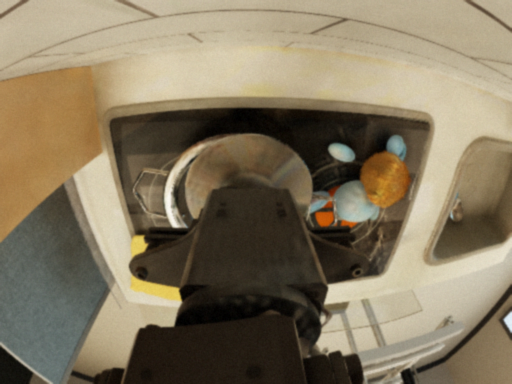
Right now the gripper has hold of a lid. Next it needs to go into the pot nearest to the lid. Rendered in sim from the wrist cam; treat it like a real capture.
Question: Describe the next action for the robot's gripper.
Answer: Shift the lid 8.0 mm left and 11.8 mm away from the camera. Then slide it straight in.
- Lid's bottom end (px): (248, 196)
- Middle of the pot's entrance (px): (236, 208)
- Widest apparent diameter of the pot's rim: 129 px
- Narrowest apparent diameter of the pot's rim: 109 px
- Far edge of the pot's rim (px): (235, 256)
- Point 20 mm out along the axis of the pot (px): (234, 226)
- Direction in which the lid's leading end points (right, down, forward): [-0.03, -0.49, 0.87]
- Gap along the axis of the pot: 3.4 mm
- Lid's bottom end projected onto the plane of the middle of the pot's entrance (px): (248, 193)
